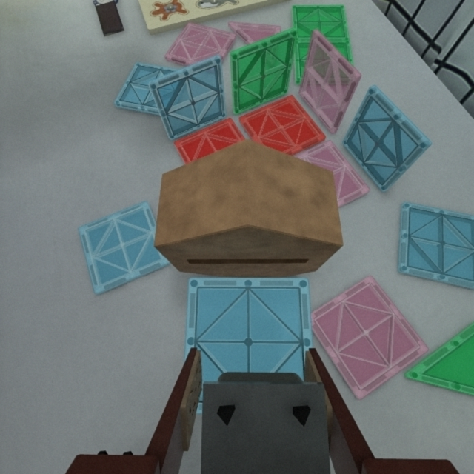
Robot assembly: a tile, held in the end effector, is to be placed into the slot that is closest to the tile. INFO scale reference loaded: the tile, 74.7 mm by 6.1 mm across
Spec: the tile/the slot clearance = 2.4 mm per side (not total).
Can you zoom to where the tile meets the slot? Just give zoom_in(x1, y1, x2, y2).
zoom_in(140, 190, 400, 450)
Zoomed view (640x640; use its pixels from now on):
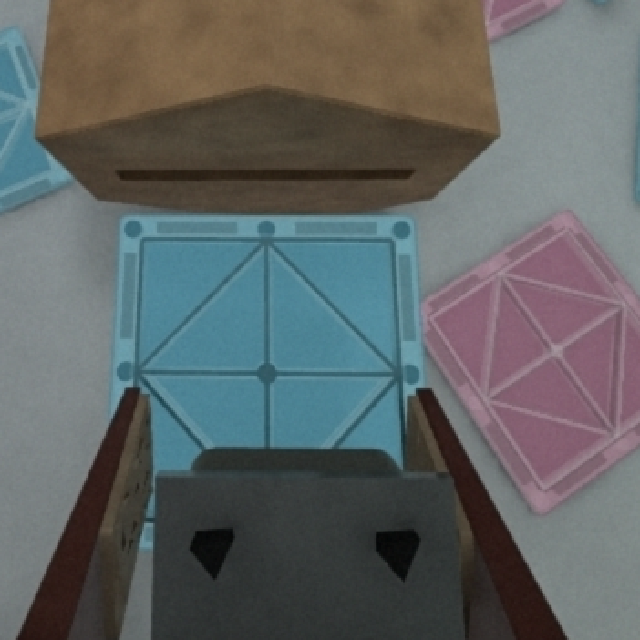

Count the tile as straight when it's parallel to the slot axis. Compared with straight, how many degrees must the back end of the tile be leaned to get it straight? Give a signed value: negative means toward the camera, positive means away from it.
-5°

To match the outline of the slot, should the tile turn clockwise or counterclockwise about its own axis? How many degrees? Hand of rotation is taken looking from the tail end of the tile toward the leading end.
0 deg

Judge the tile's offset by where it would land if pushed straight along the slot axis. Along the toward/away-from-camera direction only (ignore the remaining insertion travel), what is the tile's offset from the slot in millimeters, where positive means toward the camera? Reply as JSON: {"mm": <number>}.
{"mm": 5.2}

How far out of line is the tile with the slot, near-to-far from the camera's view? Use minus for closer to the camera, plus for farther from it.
-5.2 mm
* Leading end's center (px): (266, 216)
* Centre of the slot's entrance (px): (264, 174)
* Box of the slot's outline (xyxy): [113, 168, 417, 180]
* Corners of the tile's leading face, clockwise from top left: (121, 214), (413, 215), (408, 217), (126, 217)
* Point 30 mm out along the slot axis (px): (265, 289)
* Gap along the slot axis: 12.3 mm
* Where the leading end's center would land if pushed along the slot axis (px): (265, 169)
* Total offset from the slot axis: 5.2 mm
